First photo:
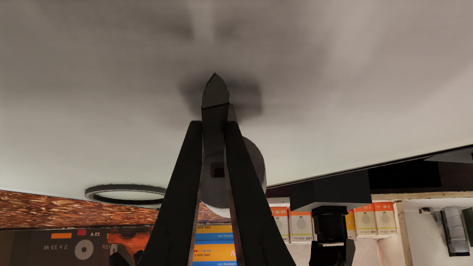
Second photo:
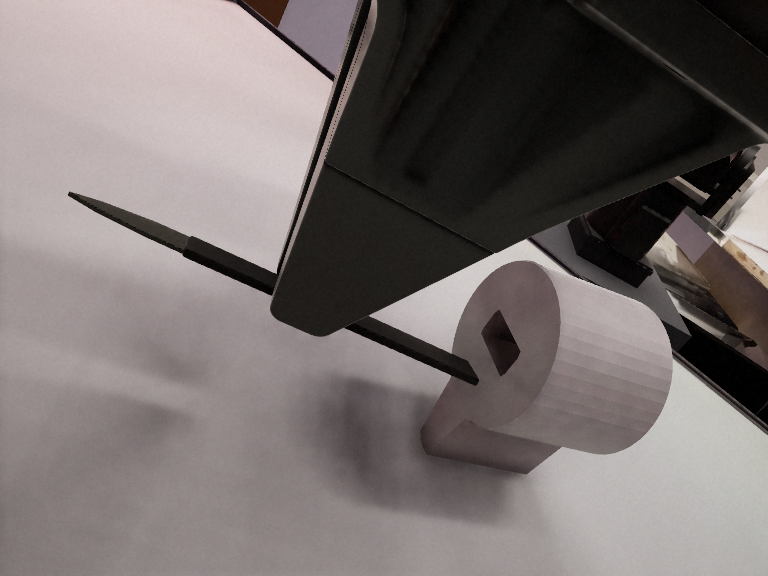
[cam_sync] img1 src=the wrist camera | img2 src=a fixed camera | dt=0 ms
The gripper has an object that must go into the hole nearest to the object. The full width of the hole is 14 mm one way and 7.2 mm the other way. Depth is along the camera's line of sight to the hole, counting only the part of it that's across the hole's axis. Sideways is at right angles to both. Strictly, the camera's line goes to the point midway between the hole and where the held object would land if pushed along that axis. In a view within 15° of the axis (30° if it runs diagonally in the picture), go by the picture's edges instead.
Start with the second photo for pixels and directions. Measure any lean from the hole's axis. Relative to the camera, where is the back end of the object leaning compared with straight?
Away from the camera
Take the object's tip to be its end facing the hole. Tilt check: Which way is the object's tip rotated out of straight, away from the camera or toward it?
The tip is rotated 6° toward the camera.
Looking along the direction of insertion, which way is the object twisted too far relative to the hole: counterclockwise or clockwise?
counterclockwise
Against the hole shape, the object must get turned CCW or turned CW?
CW
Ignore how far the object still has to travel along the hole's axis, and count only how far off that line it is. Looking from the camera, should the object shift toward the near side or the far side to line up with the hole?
Far side
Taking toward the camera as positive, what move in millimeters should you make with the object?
-0.7 mm
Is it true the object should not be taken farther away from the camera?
No
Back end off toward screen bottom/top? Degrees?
Toward screen top, 8°
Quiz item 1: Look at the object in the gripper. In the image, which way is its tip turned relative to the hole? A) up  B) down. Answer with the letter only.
B
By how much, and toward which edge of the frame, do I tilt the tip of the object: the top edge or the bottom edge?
8° toward the top edge
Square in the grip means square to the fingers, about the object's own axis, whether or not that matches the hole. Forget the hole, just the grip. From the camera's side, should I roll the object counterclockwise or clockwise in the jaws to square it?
clockwise
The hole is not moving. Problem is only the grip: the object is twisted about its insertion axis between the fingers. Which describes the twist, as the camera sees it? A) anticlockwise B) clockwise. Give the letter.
A
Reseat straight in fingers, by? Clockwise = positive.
+13°
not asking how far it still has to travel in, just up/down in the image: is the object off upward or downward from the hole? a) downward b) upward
a
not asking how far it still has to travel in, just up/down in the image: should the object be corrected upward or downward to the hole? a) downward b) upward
b
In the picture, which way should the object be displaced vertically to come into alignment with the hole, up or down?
Up
